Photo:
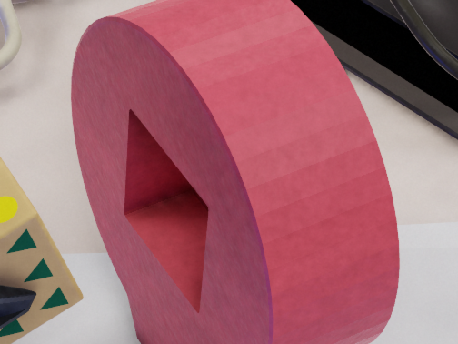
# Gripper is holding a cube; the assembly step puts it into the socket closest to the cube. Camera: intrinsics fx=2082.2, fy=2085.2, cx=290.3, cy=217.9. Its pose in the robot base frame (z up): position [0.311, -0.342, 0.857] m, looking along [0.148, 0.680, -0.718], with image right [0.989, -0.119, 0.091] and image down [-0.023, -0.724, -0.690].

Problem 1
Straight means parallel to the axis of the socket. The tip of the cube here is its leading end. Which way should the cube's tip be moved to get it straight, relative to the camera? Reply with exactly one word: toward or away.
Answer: away

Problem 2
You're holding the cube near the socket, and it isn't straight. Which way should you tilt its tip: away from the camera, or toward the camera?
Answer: away

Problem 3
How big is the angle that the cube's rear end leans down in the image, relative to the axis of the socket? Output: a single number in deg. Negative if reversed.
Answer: 11.2

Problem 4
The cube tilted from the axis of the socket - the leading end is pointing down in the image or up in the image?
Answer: Up

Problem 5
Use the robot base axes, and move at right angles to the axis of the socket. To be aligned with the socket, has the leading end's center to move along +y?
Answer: No

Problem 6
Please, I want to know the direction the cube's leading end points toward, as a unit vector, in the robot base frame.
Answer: [0.86, 0.38, 0.34]

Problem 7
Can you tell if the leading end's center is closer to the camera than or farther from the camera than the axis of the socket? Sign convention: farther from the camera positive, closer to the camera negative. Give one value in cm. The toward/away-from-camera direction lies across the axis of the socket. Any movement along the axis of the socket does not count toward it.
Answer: -0.34

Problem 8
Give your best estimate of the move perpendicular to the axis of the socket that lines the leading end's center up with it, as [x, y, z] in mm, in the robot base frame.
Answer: [5.5, -11.7, -15.2]

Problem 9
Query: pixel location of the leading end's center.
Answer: [28, 205]

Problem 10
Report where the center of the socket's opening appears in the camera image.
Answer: [164, 211]

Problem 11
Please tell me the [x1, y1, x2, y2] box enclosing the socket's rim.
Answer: [124, 106, 208, 315]

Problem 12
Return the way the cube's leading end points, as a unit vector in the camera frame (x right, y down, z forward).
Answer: [0.84, -0.52, 0.14]

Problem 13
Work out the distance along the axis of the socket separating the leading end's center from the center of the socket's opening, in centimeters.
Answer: 5.05 cm

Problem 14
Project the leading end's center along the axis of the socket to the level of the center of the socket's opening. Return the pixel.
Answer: [149, 161]

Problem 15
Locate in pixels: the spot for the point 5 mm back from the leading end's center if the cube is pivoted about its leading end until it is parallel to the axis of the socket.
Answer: [16, 209]
